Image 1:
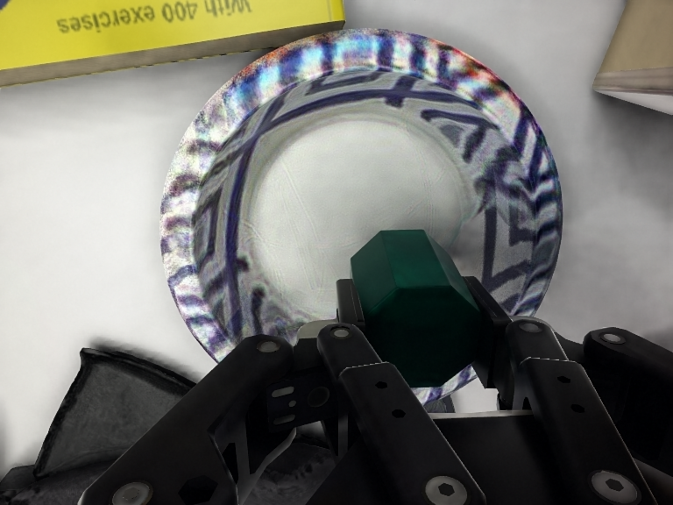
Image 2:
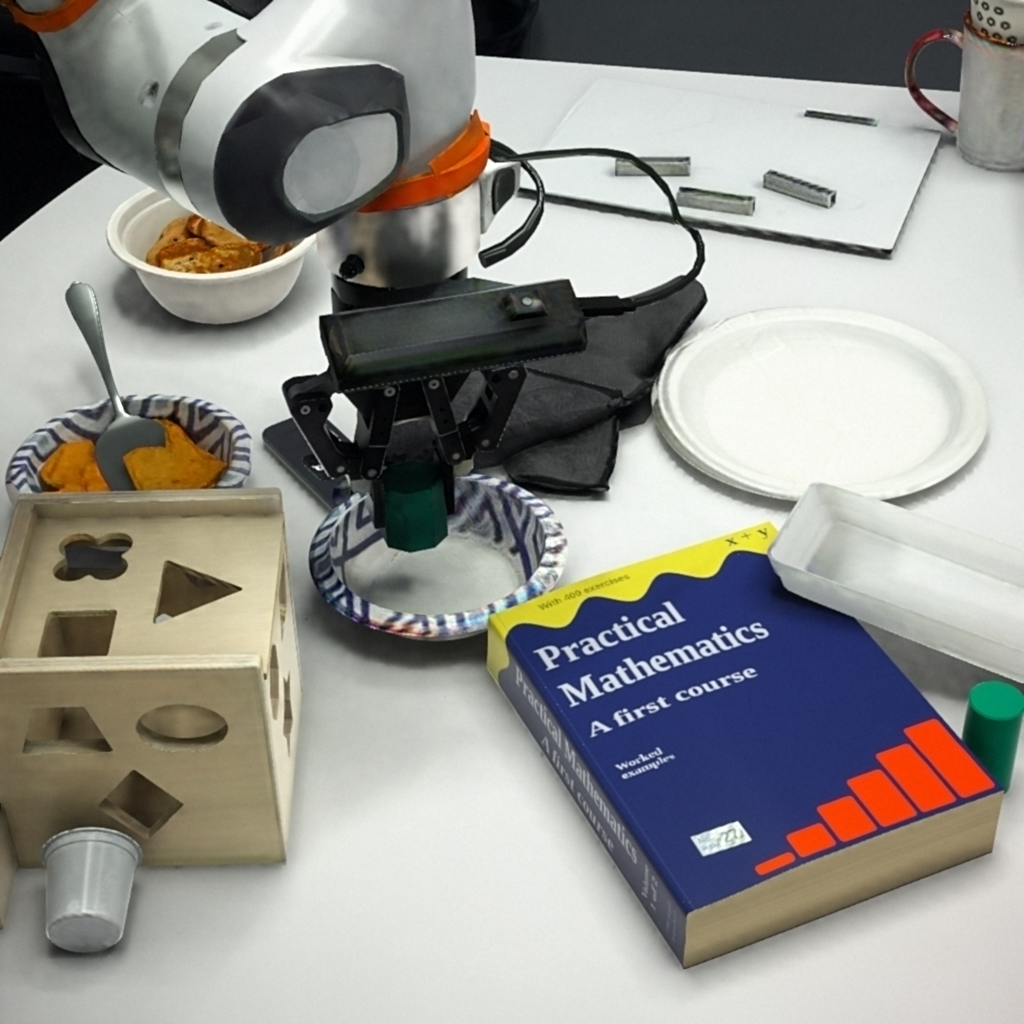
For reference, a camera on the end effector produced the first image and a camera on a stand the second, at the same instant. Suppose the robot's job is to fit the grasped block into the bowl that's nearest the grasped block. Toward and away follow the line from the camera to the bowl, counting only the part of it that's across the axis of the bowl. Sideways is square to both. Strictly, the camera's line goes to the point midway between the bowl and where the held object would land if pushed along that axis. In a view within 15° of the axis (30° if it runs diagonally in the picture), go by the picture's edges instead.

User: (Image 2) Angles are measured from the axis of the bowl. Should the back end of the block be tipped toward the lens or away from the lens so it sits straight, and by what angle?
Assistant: Toward the lens, 8°

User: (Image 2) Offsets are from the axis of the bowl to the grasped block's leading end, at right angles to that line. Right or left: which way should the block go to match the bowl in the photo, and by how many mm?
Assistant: Right, 13.0 mm

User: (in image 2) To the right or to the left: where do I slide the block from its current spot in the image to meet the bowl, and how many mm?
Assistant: To the right, 13.0 mm

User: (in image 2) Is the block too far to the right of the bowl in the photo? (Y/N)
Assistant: N

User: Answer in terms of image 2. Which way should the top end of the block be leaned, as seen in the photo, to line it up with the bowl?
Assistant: Right

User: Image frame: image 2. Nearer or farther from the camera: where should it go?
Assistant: nearer
